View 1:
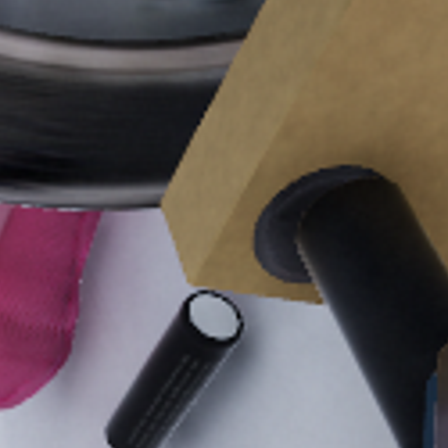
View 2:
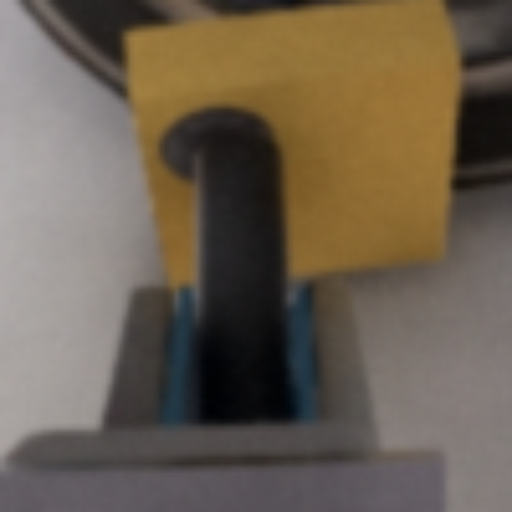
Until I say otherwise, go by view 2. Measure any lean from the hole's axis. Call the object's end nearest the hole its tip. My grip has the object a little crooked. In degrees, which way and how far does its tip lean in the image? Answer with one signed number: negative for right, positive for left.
-5°
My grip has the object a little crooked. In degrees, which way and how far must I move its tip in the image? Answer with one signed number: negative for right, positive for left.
5°
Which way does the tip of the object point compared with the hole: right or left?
Right
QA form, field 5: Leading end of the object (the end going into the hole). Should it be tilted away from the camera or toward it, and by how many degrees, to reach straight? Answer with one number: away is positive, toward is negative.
7°
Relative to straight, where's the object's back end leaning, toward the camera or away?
It's leaning away from the camera.
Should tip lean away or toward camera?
away
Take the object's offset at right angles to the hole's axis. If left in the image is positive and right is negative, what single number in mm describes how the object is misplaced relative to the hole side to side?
-3.5 mm
